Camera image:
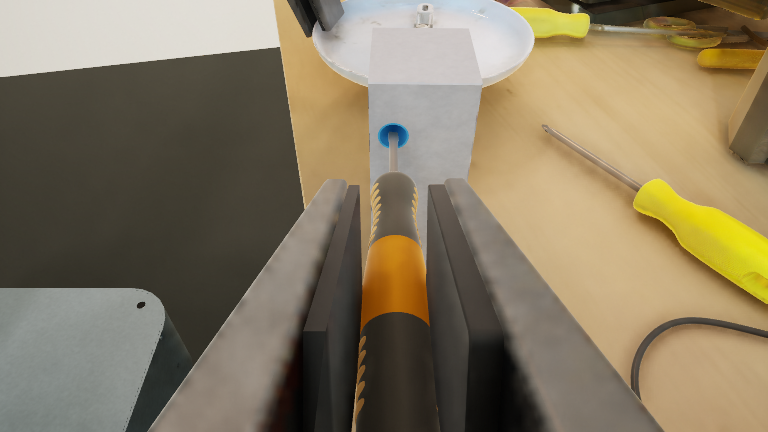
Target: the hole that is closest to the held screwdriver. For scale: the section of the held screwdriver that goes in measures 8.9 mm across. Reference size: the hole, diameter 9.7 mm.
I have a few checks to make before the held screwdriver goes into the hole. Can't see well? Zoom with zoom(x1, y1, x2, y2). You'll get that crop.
zoom(340, 90, 440, 190)
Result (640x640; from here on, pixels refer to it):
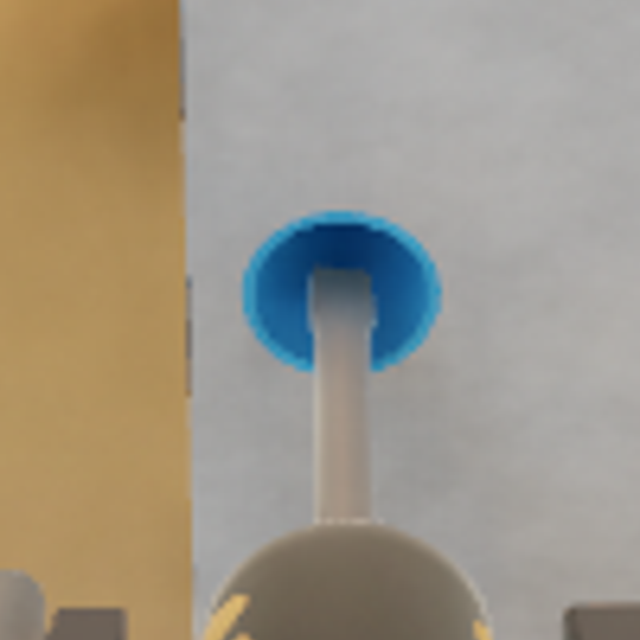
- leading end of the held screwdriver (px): [341, 274]
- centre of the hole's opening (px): [341, 296]
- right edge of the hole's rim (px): [428, 296]
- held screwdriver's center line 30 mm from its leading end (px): [347, 525]
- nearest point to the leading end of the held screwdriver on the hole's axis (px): [341, 304]
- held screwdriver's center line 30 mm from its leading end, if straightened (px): [337, 630]
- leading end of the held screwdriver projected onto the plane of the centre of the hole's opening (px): [341, 266]
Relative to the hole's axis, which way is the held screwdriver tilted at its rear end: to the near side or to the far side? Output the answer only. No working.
near side
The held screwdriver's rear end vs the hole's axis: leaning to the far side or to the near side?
near side
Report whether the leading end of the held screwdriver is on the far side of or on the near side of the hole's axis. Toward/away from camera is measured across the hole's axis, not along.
near side
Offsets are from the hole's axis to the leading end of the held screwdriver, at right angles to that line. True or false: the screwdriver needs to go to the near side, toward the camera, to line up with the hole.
False
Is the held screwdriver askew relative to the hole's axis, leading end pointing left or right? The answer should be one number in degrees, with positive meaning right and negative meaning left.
-1
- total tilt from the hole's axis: 12°
